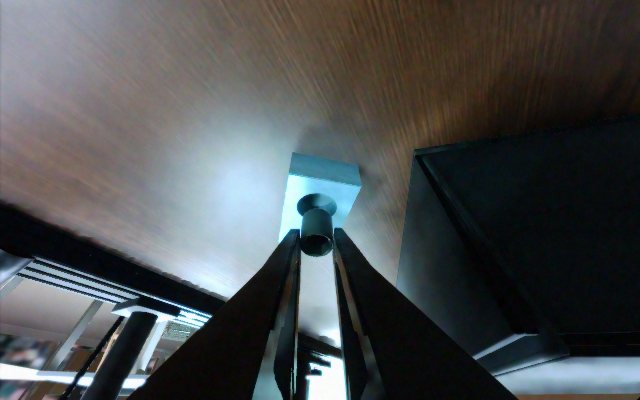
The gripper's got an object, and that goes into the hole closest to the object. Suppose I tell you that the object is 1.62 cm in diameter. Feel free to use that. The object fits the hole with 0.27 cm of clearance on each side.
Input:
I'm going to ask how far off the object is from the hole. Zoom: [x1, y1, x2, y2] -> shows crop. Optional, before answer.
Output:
[270, 190, 370, 290]
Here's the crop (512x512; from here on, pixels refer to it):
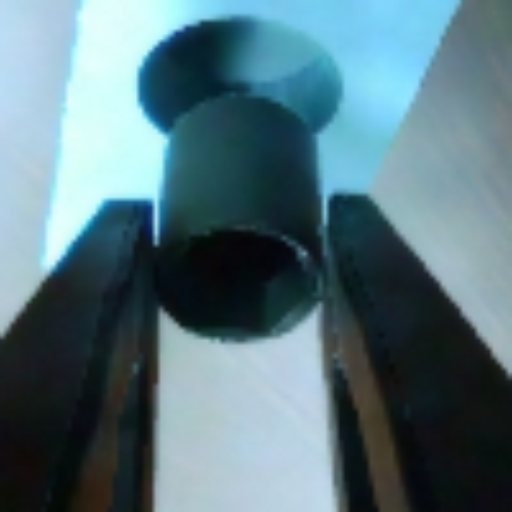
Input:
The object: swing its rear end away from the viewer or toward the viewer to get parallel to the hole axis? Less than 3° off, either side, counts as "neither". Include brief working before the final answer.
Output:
If it were straight, the object would be seen about 51° from end-on
It's seen about 38° from end-on
Its rear end leans 51 - 38 = 13° toward the viewer, so its leading end points away from the viewer
Answer: Away
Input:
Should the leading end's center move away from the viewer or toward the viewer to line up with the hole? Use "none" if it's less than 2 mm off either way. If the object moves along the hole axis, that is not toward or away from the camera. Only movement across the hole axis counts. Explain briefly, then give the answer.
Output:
Leading end at x=242, y=154, hole at x=239, y=92
Gap along the axis ≈ 4.2 mm
Pushed straight in, it lands at x=242, y=124
Its miss has a component of 31.7 px away from the viewer
Scale that way ≈ 6.31 px/mm
Offset = 31.7 / 6.31 = 5.0 mm
Answer: Toward
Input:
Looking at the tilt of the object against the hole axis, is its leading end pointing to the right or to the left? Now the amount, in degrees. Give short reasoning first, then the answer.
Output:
Leading end at x=242, y=154
10 mm back along its center line: x=240, y=217
If it were straight, that would be at x=240, y=233
The difference has a component of 0.1 px to the left
At about 10.25 px/mm, that's 0.1 / 10.25 = 0.0 mm
Its rear end leans asin(0.0 / 10) = 0° that way
Answer: 0°
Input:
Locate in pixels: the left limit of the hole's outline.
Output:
x=136, y=89
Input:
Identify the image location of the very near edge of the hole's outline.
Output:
x=241, y=16
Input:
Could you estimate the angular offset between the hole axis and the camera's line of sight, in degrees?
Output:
47°
